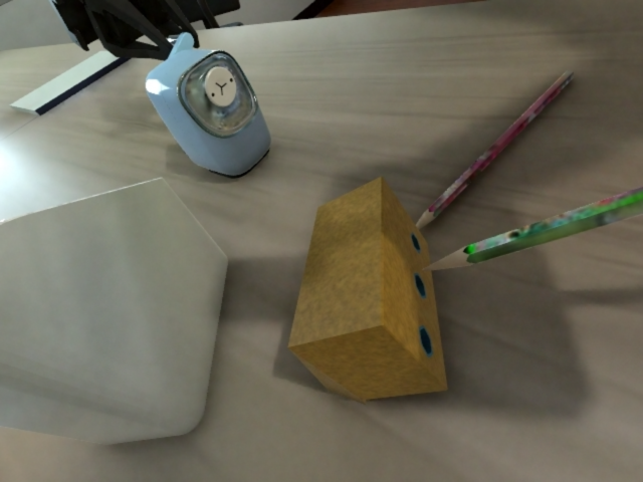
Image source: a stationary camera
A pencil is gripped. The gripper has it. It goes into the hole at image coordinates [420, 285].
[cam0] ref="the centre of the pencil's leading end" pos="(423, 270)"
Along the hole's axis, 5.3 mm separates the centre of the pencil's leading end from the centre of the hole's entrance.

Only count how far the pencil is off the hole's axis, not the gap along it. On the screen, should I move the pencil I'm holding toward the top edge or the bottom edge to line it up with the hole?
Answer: bottom

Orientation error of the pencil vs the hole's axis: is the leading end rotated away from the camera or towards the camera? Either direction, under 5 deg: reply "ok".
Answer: away

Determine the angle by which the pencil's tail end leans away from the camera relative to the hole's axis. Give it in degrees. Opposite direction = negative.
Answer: -10

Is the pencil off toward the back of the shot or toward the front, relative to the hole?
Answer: Toward the front

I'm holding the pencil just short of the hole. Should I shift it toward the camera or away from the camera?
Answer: I should shift it away from the camera.

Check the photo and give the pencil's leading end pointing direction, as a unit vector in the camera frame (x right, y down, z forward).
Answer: [-0.70, 0.34, 0.63]

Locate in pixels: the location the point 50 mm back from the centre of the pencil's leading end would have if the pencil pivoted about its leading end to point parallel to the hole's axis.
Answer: (572, 223)
